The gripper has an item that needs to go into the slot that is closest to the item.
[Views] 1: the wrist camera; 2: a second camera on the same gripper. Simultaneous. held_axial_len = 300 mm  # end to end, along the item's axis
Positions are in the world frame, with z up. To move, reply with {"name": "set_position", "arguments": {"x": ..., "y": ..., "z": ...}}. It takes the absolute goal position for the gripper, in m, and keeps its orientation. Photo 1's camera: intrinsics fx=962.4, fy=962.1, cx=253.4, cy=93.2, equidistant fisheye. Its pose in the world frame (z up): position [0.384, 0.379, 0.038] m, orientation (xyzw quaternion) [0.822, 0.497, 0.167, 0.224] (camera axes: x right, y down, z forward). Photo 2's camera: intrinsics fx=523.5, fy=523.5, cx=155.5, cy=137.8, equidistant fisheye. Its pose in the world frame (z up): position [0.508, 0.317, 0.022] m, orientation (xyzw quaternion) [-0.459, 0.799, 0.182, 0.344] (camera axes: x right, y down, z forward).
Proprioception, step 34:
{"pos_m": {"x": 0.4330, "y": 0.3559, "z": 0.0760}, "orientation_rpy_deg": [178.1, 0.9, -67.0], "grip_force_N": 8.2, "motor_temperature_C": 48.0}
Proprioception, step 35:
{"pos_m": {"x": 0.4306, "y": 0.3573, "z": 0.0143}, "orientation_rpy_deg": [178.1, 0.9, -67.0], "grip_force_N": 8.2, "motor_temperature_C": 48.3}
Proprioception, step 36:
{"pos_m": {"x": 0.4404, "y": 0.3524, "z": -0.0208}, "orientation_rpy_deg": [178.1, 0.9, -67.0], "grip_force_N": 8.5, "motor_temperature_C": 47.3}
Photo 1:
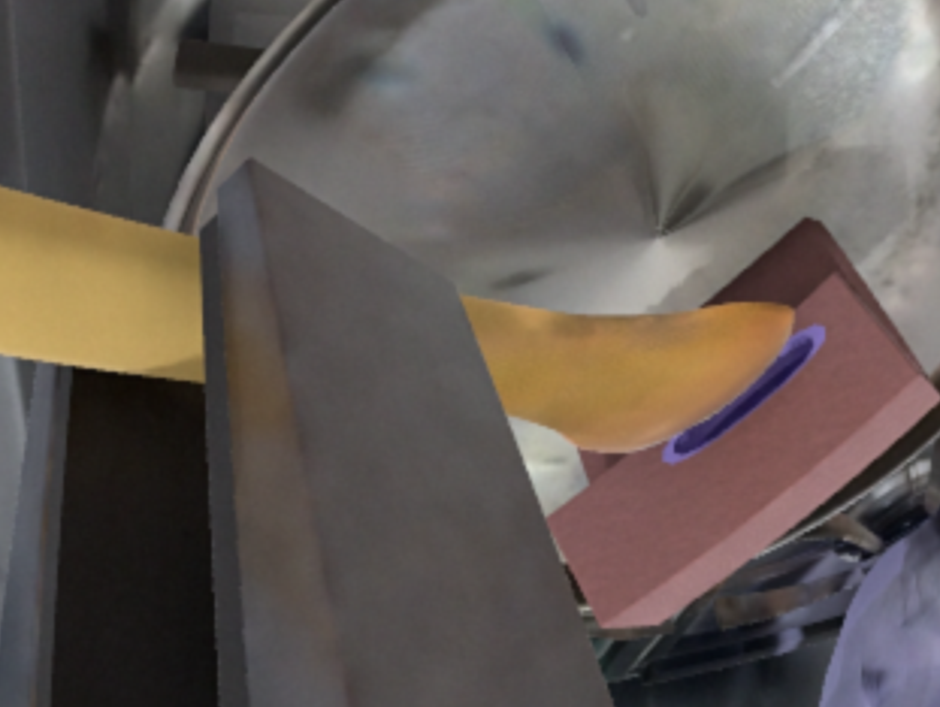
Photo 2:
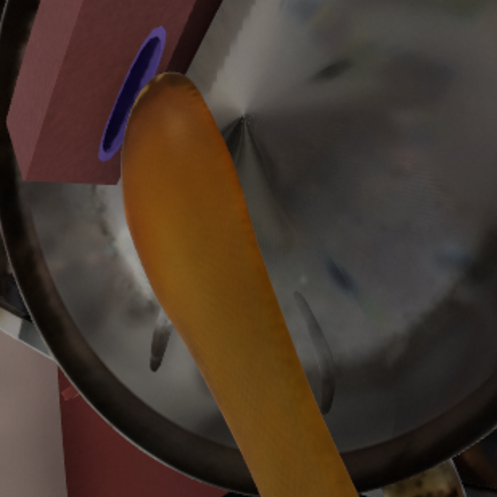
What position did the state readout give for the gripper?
{"x": 0.4404, "y": 0.3524, "z": -0.0208}

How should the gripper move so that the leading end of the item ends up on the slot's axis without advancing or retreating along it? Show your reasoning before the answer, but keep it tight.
Now at {"x": 0.4404, "y": 0.3524, "z": -0.0208}
Move by {"x": 0.0007, "y": -0.0012, "z": 0.0010}
x: 0.4404 + 0.0007 = 0.4411
y: 0.3524 - 0.0012 = 0.3512
z: -0.0208 + 0.0010 = -0.0198
So: {"name": "set_position", "arguments": {"x": 0.4411, "y": 0.3512, "z": -0.0198}}

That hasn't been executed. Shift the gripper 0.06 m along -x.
{"name": "set_position", "arguments": {"x": 0.3804, "y": 0.3524, "z": -0.0208}}
